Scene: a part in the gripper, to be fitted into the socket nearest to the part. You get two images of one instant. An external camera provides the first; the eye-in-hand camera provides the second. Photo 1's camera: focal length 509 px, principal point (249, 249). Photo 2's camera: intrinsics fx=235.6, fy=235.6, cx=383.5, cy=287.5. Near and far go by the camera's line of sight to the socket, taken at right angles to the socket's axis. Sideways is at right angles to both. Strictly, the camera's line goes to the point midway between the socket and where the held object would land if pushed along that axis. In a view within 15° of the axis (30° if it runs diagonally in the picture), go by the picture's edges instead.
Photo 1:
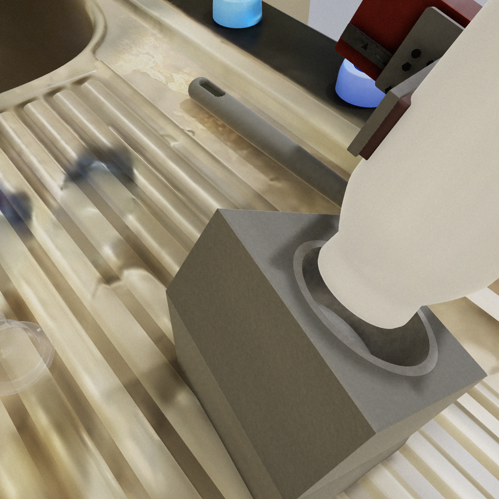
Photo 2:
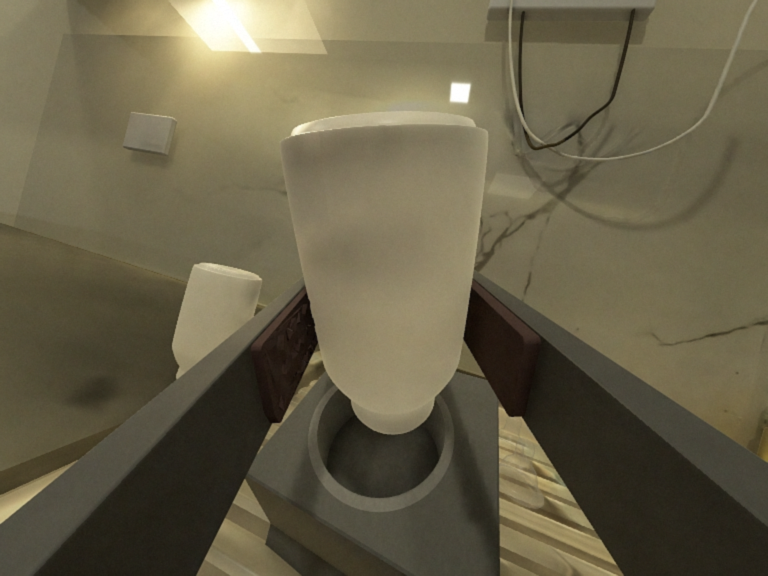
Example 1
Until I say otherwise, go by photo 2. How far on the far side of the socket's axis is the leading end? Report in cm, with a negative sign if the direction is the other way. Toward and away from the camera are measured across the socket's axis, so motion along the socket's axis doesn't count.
0.7
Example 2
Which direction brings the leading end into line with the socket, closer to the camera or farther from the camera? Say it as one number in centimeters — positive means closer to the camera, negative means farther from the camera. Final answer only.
0.7
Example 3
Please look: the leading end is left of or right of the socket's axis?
Right
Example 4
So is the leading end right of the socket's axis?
Yes
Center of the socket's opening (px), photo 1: (366, 301)
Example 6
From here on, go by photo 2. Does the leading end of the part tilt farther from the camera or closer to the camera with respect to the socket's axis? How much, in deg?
Closer, 1 degree
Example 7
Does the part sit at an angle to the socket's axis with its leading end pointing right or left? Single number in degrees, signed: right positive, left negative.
1
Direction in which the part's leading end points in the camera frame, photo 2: [0.04, 0.89, 0.45]
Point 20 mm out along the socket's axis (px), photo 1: (403, 262)
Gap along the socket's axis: 0.7 cm
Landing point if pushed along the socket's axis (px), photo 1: (349, 299)
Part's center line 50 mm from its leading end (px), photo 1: (469, 173)
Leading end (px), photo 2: (392, 395)
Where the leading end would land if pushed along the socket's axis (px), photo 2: (392, 404)
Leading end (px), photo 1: (360, 286)
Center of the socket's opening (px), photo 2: (381, 420)
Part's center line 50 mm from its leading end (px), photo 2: (388, 299)
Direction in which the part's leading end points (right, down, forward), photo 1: [-0.51, 0.69, 0.52]
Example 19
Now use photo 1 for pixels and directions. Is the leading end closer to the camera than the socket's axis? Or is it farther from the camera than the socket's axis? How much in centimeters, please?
Closer, 0.8 cm
